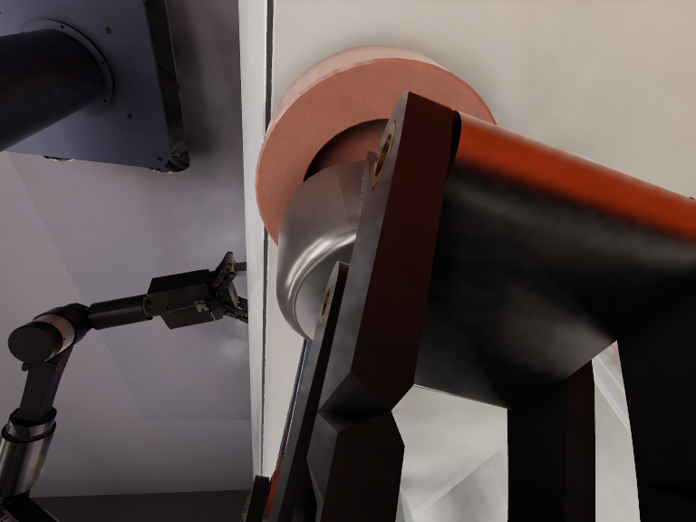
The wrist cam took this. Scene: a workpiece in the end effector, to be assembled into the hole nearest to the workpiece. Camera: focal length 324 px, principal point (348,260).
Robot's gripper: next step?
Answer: Tilt the workpiece's tail end 3° left, pivoting on its leading end. Move the workpiece 12.4 mm right and 8.9 mm towards the camera. Then slide it straight in.
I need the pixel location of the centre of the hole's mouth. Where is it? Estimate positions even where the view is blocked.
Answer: (380,200)
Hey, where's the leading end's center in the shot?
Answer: (356,232)
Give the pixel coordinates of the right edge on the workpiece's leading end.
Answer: (431,212)
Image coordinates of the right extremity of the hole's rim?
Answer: (458,181)
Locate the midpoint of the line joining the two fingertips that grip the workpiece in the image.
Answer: (362,253)
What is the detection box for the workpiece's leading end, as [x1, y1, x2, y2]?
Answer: [279, 160, 430, 286]
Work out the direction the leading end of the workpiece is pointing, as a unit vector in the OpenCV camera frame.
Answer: [-0.13, -0.65, 0.75]
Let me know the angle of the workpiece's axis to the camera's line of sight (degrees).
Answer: 37
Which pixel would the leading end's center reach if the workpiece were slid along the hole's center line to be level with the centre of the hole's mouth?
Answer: (355,224)
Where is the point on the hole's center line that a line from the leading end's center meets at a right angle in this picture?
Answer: (382,207)
